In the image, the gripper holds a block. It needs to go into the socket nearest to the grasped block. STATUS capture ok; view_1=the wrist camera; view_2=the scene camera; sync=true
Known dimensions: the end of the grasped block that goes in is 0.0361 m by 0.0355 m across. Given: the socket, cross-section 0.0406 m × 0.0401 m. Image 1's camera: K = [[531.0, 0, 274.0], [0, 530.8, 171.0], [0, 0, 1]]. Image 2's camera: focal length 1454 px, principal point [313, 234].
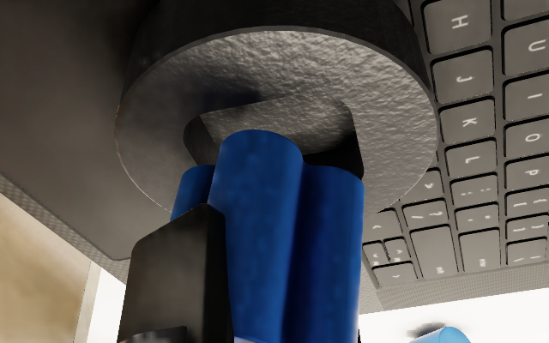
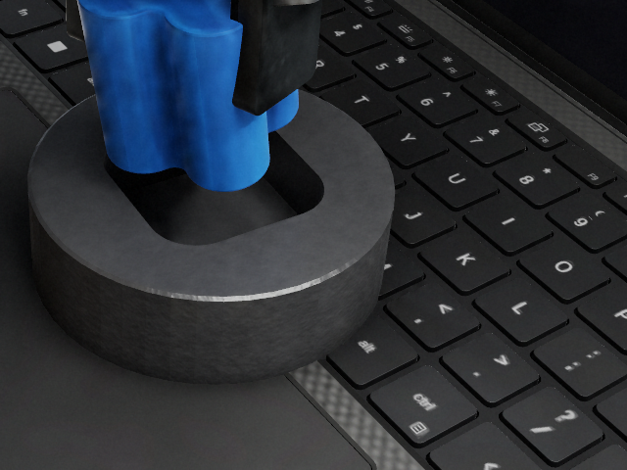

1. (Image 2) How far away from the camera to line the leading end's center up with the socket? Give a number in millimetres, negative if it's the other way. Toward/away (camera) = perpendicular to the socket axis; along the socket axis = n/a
-3

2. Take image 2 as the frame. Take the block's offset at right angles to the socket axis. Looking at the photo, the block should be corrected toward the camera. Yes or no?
Yes

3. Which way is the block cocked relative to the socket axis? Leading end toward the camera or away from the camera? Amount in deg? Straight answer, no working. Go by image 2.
Away, 6°

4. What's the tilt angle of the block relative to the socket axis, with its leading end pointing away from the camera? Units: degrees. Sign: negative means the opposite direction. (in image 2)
6

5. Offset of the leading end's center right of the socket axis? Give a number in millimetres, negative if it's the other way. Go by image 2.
-3

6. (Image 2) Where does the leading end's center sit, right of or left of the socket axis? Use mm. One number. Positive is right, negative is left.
-3

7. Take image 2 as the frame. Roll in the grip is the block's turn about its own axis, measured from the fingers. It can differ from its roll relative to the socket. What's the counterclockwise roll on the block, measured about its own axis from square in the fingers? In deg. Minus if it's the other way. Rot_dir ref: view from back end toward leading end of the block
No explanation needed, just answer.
14

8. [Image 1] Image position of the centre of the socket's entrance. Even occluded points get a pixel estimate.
[277, 157]

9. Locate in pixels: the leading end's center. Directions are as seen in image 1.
[270, 185]

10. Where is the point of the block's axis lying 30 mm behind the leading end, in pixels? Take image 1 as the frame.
[251, 311]

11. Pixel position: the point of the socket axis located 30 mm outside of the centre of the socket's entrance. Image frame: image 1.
[279, 266]

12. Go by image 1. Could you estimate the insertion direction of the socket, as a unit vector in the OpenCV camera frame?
[-0.01, -0.80, 0.61]

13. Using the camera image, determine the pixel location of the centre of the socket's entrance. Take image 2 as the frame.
[213, 173]

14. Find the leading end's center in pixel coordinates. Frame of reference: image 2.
[203, 125]

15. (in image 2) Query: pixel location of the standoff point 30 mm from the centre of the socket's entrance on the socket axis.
[219, 58]

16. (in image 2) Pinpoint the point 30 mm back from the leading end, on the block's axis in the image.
[191, 14]

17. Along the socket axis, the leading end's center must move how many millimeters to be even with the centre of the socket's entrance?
11 mm

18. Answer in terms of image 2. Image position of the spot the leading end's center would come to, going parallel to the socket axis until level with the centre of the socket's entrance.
[202, 166]

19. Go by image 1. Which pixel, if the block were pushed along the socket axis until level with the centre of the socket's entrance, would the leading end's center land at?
[270, 149]

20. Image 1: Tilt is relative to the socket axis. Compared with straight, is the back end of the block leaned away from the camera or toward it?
Away from the camera

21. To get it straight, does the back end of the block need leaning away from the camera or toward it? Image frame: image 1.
Toward the camera
